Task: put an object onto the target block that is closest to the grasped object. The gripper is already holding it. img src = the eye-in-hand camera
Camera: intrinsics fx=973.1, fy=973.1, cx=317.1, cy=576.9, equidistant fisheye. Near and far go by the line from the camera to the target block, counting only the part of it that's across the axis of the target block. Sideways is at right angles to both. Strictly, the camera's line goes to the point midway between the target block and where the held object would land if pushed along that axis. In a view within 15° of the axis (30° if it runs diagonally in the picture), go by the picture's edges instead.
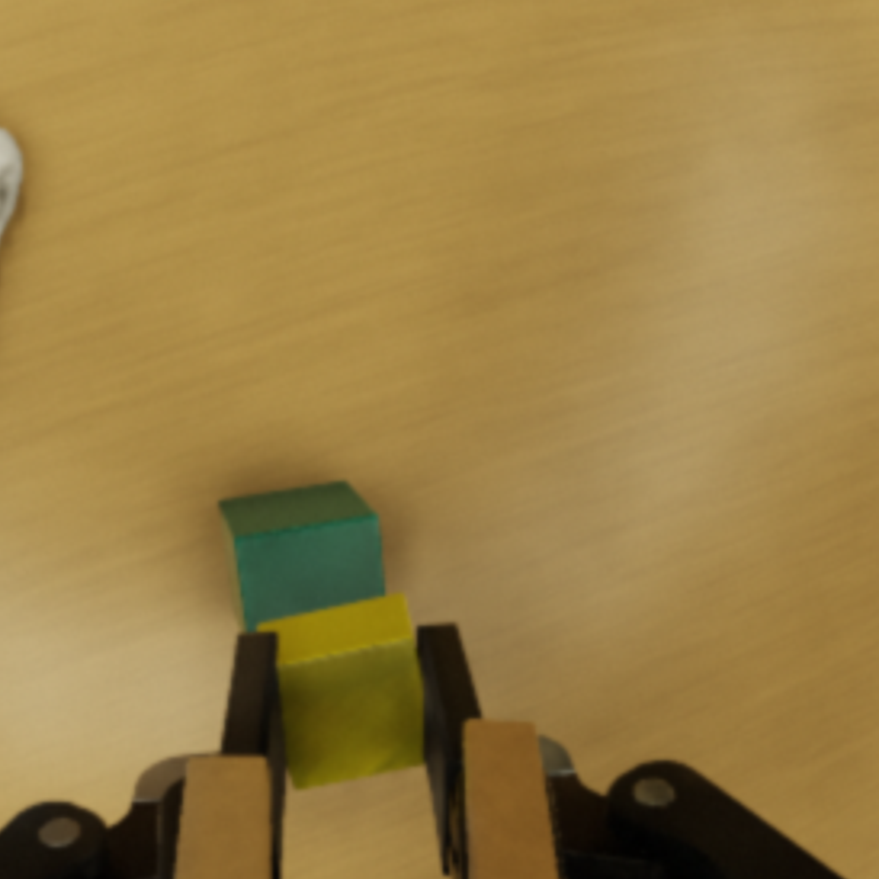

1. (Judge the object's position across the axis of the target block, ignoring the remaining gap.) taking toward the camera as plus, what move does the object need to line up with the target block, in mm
+4.0 mm
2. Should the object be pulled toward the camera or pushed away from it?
pulled
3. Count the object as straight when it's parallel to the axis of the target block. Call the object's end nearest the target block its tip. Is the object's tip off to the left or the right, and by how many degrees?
The right, 12.7°
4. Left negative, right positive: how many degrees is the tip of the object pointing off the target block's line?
12.7°
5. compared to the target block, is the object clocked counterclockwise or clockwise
counterclockwise
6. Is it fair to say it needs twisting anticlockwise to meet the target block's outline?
No
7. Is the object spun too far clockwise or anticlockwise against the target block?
anticlockwise
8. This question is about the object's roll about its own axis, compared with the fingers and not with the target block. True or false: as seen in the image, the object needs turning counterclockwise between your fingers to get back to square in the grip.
False
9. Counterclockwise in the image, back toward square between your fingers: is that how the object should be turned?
No
